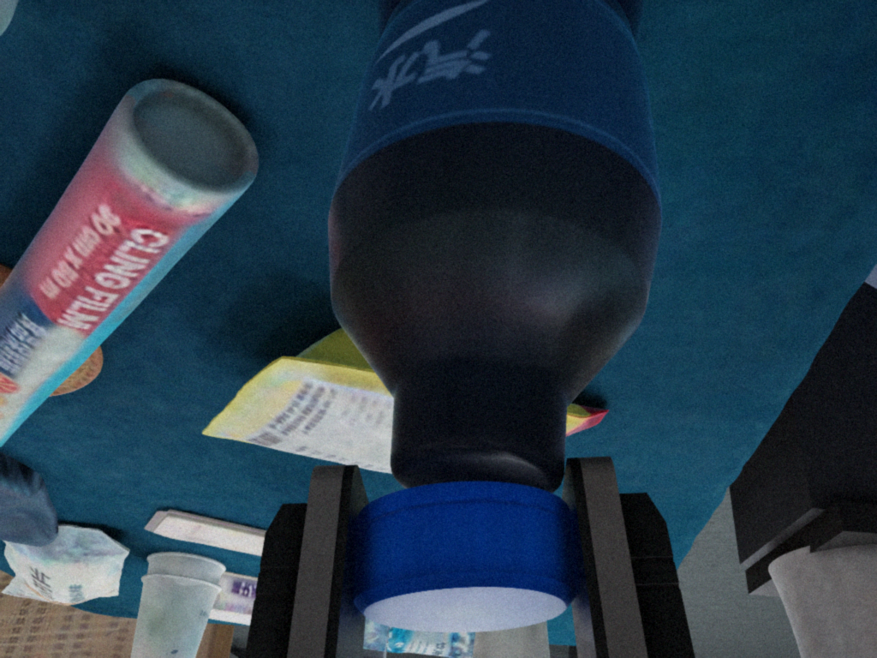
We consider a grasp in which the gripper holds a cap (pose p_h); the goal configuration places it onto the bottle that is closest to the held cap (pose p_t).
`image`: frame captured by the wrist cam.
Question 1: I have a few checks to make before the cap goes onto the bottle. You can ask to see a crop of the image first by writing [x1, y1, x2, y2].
[260, 308, 610, 658]
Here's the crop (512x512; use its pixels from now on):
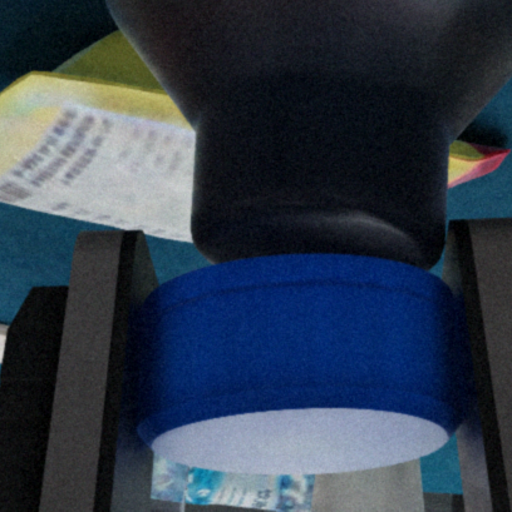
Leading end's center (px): [297, 306]
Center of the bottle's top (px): [316, 256]
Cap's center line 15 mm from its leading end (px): [303, 446]
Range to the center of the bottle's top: 12.5 cm
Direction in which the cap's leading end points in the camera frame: [-0.02, -0.84, 0.55]
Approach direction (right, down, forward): [0.07, -0.84, 0.53]
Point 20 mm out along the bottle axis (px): [307, 447]
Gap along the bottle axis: 3.7 mm
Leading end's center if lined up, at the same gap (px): [314, 289]
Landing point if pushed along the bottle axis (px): [299, 275]
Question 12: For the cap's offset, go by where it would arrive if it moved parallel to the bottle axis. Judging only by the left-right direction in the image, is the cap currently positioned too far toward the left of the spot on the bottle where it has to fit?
Yes
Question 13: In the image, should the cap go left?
No
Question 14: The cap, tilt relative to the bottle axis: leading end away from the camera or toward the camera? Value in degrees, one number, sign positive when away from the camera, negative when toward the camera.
1
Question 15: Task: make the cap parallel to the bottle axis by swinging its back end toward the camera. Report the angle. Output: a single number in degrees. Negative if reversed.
-1
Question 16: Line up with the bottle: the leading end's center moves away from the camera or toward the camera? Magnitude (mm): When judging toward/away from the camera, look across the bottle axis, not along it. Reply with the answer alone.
Toward, 6.1 mm
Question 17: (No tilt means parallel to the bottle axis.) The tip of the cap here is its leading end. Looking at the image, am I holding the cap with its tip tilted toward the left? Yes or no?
Yes
